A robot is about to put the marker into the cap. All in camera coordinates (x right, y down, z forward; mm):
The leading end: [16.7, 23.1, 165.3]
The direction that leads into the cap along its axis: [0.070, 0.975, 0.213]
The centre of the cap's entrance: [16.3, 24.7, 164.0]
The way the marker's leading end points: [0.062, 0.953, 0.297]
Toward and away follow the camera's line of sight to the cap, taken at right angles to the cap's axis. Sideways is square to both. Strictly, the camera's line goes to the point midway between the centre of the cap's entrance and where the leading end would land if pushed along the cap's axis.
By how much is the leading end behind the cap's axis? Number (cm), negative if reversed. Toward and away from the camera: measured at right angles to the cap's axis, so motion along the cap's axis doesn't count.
+0.16

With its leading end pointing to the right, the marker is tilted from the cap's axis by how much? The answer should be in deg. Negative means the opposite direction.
-1

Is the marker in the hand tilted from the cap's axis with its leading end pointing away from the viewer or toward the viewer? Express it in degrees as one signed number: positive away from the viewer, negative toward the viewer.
+5
